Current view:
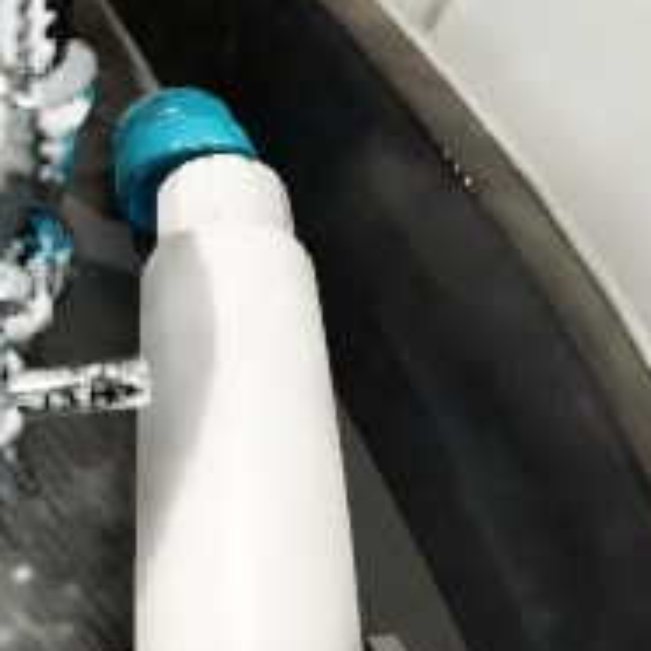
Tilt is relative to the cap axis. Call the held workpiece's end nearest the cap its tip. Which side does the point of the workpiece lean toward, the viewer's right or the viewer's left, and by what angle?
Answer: The viewer's right, 11.1°
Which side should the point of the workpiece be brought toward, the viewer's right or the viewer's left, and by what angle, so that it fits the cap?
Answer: The viewer's left, 11.1°
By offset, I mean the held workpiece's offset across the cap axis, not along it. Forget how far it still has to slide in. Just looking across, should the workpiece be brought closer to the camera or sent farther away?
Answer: farther away
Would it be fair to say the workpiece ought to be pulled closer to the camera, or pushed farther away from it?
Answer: pushed
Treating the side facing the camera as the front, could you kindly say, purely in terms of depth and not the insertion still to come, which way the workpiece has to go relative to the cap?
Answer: Toward the back
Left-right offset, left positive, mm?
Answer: -6.5 mm
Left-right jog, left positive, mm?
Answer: 6.5 mm
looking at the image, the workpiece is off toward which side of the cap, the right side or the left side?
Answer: the right side
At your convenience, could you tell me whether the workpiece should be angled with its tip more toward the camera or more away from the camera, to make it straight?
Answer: Toward
